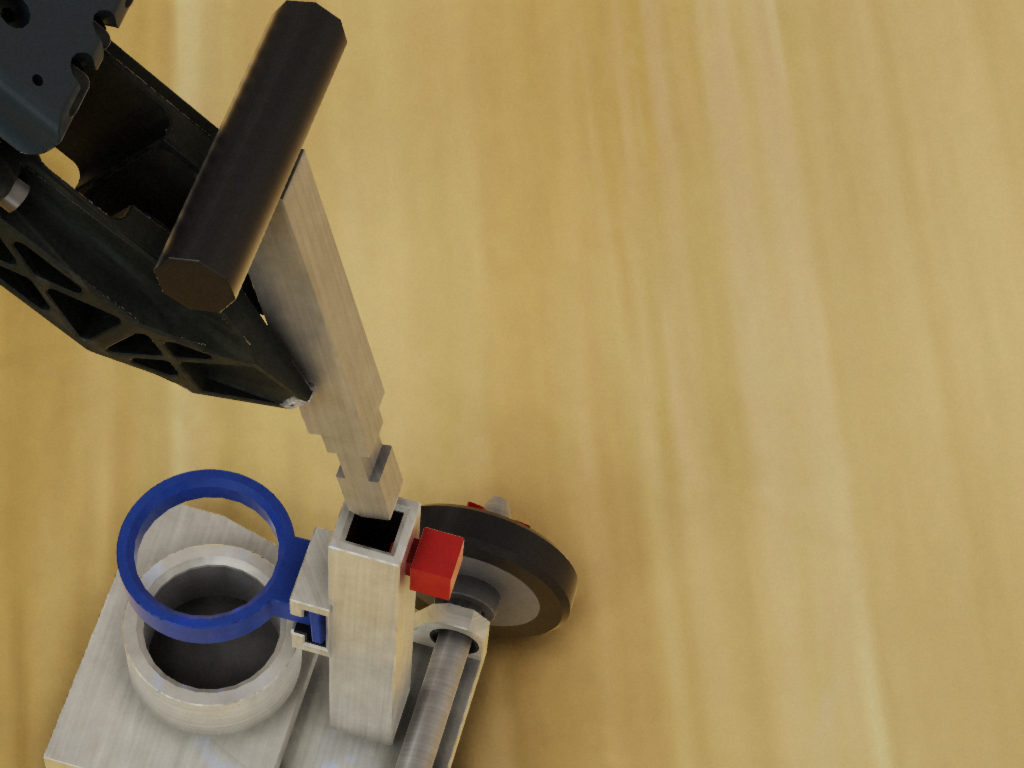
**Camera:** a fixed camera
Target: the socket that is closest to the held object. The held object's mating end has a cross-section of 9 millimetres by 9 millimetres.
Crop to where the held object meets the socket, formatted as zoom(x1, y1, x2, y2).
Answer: zoom(270, 390, 460, 580)
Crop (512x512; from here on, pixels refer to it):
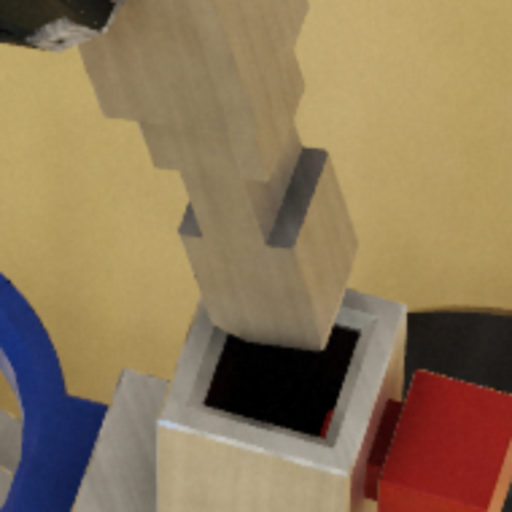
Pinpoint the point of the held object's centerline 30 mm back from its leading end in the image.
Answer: [208, 64]
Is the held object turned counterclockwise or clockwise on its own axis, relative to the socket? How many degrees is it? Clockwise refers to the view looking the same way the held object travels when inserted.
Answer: 0°
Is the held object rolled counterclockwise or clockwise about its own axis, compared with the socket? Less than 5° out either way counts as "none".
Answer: none
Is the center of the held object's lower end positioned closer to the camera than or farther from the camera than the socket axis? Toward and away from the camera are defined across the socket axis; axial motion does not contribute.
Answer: Farther
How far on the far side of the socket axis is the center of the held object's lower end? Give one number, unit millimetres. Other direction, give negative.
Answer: +3
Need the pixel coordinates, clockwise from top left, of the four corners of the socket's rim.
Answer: [237, 284], [368, 321], [328, 439], [195, 402]
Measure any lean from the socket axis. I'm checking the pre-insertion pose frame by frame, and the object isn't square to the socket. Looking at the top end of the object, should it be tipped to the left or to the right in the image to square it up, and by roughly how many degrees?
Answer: To the right, about 13°
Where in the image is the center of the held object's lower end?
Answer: [296, 313]
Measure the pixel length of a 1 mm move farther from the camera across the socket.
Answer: 12.1
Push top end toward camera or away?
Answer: toward
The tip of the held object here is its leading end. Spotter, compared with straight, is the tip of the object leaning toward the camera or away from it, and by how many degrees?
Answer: Toward the camera, 9°
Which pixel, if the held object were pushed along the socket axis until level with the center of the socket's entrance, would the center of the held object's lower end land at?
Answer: [295, 331]
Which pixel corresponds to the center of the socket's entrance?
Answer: [282, 361]
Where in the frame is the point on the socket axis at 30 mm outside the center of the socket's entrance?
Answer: [287, 170]
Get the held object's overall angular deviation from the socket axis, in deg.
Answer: 16°
